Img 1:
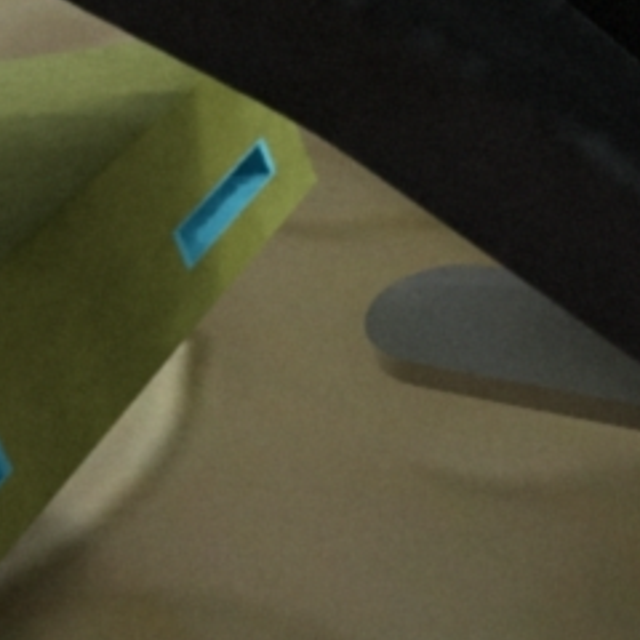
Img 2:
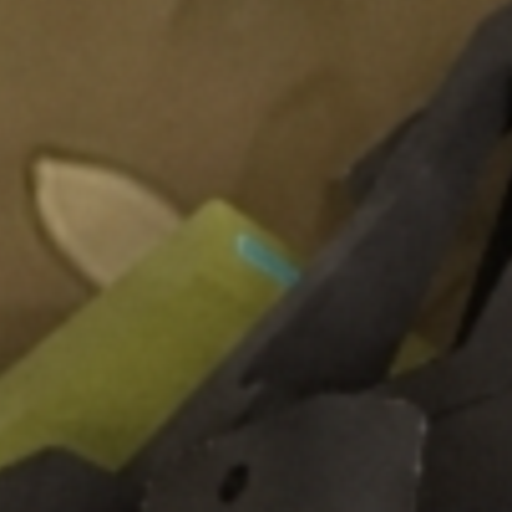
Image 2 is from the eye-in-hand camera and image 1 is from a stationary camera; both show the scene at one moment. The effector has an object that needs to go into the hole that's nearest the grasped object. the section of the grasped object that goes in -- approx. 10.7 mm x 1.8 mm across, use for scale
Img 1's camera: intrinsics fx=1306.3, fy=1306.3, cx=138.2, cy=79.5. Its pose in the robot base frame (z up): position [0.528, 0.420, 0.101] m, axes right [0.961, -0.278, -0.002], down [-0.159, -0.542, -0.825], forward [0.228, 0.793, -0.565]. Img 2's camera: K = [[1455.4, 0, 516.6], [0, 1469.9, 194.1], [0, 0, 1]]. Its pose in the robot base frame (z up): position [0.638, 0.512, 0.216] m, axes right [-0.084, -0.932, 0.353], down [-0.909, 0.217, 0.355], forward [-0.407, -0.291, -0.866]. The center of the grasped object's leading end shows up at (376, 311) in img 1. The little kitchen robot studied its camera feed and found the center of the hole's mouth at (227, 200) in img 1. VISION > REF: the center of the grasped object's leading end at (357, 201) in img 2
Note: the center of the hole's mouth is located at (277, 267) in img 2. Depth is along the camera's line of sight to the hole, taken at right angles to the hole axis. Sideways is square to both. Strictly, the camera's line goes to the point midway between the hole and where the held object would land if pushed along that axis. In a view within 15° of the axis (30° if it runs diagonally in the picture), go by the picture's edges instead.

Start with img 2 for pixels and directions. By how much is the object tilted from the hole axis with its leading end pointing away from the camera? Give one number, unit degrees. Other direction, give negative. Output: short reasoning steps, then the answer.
If it were straight, the object would be seen about 59° from end-on
It's seen about 66° from end-on
Its rear end leans 66 - 59 = 7° away from the camera, so its leading end points towards the camera
Answer: -7
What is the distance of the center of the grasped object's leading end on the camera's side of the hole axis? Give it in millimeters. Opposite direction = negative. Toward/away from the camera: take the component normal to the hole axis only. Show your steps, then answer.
Img 2: leading end at (357, 201), hole at (277, 267)
Img 1: leading end at (376, 311), hole at (227, 200)
Let g be the gap along the axis, d the offset away from img 2's camera, and s the offset downward in img 2
s ≈ -0.3 mm
In img 2 it looks 13.6 mm out along the axis: 0.82 g + 0.57 d = 13.6
In img 1 it looks 7.6 mm across the axis (down is positive): 1.0 d + 0.03 s = 7.6
Solving: g = 11.3 mm, d = 7.6 mm
Answer: -7.6
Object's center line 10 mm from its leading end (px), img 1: (522, 334)
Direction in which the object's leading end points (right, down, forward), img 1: [-0.77, -0.03, 0.64]
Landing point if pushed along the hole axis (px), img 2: (301, 246)
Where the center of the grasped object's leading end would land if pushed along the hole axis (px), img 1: (237, 308)
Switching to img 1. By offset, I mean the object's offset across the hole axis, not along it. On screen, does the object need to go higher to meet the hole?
Yes
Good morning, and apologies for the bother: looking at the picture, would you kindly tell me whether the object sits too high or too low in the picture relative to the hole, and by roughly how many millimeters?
Too low, by 7.6 mm
